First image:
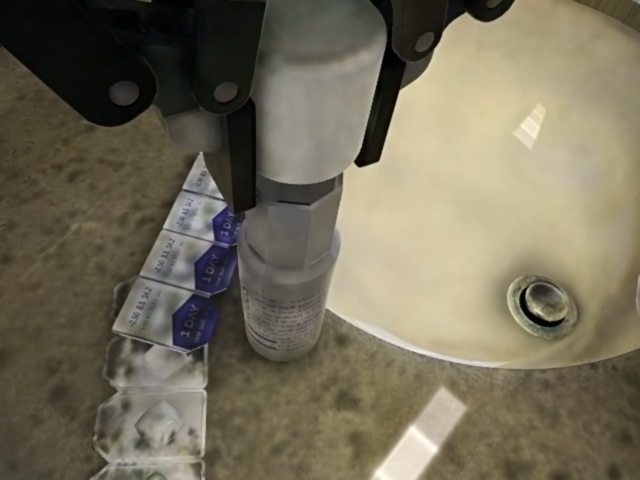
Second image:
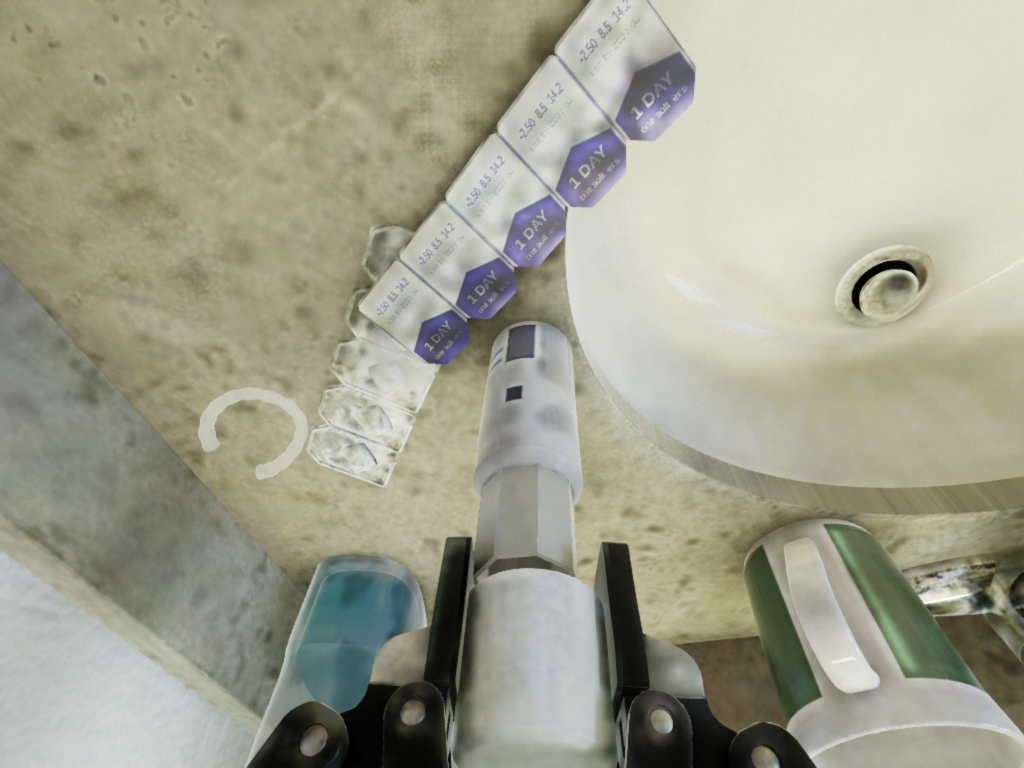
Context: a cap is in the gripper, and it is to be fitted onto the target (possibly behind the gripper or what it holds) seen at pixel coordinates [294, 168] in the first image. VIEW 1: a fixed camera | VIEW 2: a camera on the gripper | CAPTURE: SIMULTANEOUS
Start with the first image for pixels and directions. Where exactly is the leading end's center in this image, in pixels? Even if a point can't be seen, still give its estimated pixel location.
(297, 139)

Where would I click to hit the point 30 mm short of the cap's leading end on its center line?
(304, 45)

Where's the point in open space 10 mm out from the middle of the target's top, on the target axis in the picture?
(296, 144)

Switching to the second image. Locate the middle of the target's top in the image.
(525, 585)

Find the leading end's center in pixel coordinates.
(534, 603)

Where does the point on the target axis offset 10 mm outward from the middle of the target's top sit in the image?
(524, 619)

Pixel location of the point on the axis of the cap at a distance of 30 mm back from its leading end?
(531, 733)

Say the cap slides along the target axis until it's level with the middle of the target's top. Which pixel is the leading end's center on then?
(534, 578)

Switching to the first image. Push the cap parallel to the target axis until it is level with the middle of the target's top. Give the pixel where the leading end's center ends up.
(296, 157)

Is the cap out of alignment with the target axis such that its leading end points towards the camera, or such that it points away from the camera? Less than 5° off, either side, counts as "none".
none

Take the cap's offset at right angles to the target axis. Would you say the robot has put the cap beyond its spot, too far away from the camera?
Yes
